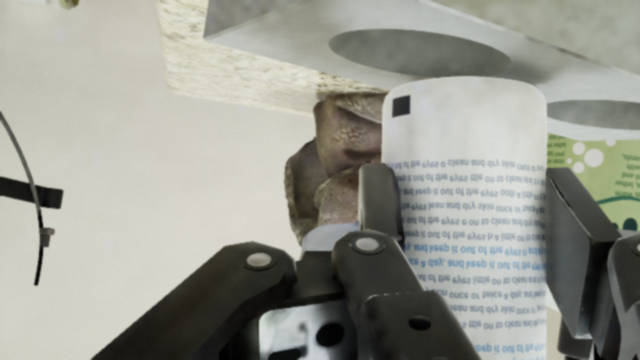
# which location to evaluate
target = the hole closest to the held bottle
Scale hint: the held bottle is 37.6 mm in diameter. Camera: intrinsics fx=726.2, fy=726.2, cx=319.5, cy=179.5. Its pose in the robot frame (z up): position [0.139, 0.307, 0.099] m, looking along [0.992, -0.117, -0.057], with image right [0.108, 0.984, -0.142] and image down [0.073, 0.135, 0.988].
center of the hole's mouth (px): [418, 56]
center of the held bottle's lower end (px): [463, 90]
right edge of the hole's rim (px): [511, 66]
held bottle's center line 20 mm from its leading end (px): [462, 175]
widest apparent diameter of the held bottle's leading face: 154 px
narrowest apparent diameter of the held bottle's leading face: 32 px
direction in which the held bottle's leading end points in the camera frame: [0.03, -1.00, 0.08]
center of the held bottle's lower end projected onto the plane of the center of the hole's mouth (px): [465, 73]
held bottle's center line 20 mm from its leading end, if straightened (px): [451, 174]
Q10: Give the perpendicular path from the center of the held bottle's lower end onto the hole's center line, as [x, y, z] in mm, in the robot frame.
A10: [-11.4, -11.4, 0.0]
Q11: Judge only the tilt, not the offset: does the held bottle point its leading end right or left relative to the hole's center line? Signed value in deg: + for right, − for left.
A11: -7
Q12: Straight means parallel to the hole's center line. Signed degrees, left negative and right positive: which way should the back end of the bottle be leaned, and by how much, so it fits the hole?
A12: -7°
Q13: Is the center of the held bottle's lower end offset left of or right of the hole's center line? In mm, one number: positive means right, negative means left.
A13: 11
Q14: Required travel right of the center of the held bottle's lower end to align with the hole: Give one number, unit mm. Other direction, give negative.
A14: -11
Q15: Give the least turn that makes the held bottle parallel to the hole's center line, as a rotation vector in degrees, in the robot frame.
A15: [7, 1, 0]
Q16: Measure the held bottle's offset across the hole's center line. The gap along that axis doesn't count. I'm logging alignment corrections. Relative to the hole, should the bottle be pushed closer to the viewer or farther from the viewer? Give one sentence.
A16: It should be pushed closer to the viewer.
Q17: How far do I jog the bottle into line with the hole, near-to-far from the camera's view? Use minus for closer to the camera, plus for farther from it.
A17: -12 mm
